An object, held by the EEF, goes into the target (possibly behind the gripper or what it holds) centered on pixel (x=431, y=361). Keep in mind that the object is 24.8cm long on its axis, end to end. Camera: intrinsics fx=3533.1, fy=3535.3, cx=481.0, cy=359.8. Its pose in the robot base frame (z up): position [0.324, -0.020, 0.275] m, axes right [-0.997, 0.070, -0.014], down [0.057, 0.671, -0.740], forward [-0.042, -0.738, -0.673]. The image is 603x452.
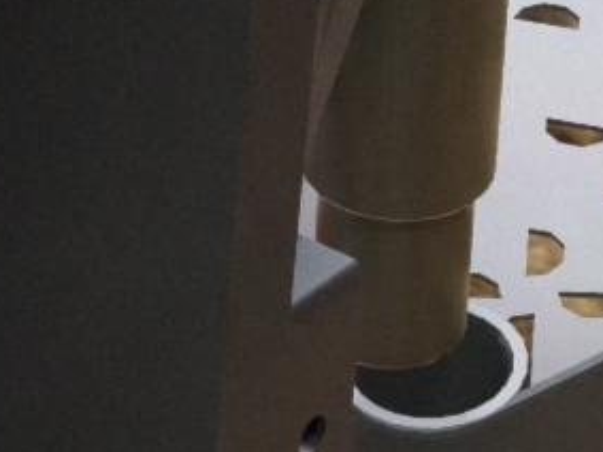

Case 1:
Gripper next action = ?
Tilt the object's upper end 4 degrees left and 4 degrees closer to the camera, pivoting on its bottom. Shift the object 3.6 mm right and 1.4 mm closer to the camera. Then guide it straight in.
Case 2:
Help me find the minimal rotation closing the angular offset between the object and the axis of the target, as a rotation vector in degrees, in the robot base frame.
[-4, 4, 0]
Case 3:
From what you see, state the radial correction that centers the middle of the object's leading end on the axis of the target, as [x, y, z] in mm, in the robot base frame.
[-3.5, 1.6, 0.0]
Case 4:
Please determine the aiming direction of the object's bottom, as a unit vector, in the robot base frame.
[0.08, 0.07, -0.99]
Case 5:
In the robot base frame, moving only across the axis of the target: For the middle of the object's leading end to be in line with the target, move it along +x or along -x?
-x
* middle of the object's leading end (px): (389, 325)
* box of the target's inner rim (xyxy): [352, 310, 509, 415]
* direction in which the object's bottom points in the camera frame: [-0.06, 0.79, 0.61]
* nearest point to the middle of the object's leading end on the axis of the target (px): (430, 334)
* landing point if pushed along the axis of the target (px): (390, 352)
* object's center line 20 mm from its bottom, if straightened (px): (381, 148)
